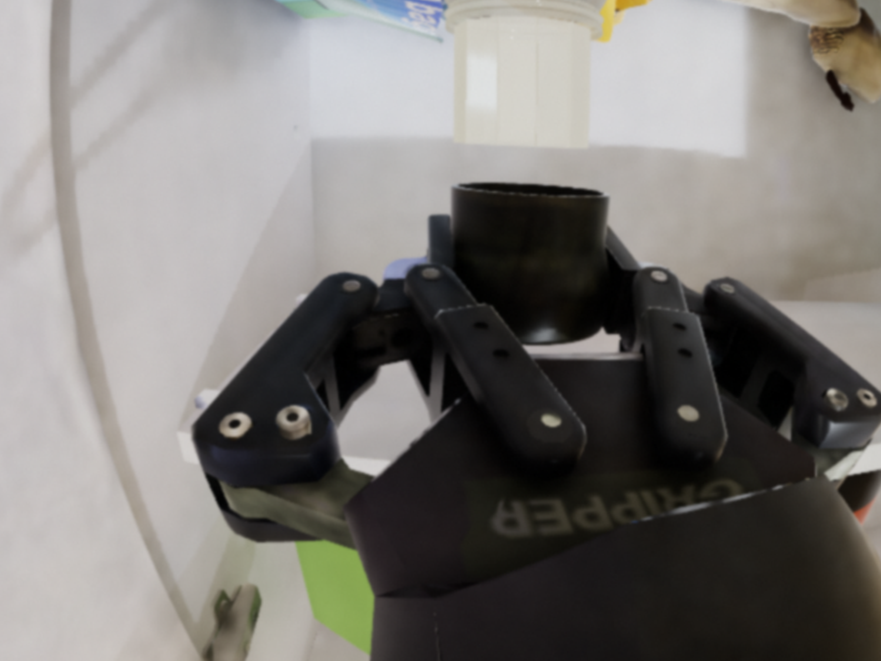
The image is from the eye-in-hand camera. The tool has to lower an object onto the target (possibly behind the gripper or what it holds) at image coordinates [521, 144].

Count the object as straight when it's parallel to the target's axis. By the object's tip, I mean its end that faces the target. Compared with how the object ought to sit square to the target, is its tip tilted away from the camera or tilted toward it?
Away from the camera
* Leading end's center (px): (530, 187)
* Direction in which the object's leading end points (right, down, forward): [0.01, -0.97, -0.24]
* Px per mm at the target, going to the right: 3.3
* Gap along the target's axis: 12.4 mm
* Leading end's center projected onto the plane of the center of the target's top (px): (532, 145)
